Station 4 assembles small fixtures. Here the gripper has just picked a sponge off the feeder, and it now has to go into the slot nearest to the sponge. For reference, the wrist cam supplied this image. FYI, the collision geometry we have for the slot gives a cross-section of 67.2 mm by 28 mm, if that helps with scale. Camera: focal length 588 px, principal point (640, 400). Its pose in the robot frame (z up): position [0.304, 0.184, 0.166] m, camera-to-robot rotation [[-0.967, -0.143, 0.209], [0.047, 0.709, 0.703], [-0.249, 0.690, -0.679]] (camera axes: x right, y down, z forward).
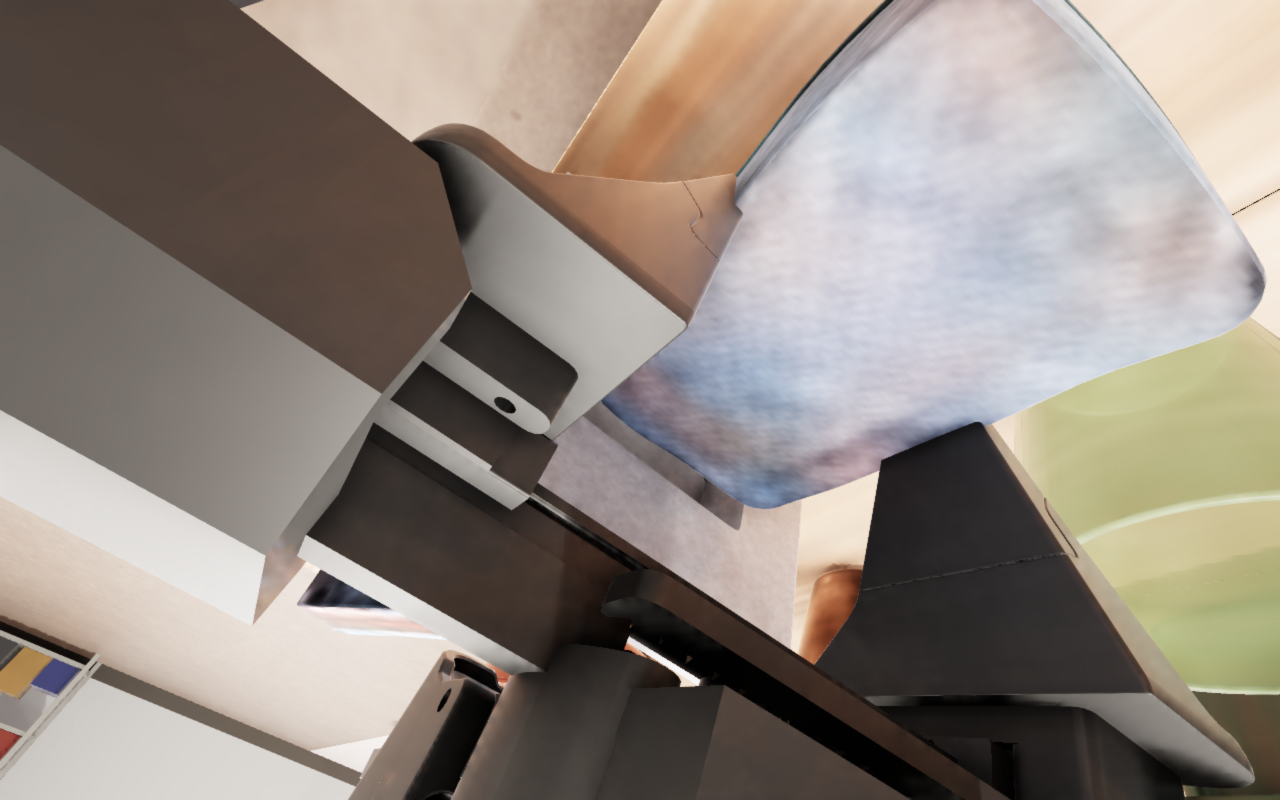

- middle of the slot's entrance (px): (660, 426)
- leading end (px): (675, 416)
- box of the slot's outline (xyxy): [542, 315, 751, 534]
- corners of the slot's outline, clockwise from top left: (580, 315), (751, 456), (739, 534), (542, 386)
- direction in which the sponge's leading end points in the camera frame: [-0.54, 0.42, 0.73]
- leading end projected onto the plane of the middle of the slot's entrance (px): (669, 420)
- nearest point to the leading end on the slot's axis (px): (667, 422)
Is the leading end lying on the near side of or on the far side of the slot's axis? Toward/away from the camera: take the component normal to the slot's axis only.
far side
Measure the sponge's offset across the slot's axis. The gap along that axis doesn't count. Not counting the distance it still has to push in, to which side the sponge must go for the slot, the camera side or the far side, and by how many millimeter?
To the camera side, 4.3 mm.
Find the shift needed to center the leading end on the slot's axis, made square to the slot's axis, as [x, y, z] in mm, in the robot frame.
[1.5, -1.4, 3.8]
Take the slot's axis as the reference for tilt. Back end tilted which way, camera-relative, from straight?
Toward the camera.
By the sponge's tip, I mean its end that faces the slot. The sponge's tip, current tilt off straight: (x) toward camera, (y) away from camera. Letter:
y
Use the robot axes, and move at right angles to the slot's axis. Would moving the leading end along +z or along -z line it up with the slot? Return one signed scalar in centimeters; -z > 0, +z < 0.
-0.38
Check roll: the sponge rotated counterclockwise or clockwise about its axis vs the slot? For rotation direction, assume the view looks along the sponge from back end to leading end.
clockwise
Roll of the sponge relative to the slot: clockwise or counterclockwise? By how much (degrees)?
2° clockwise
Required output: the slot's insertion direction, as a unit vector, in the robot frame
[0.68, 0.73, 0.00]
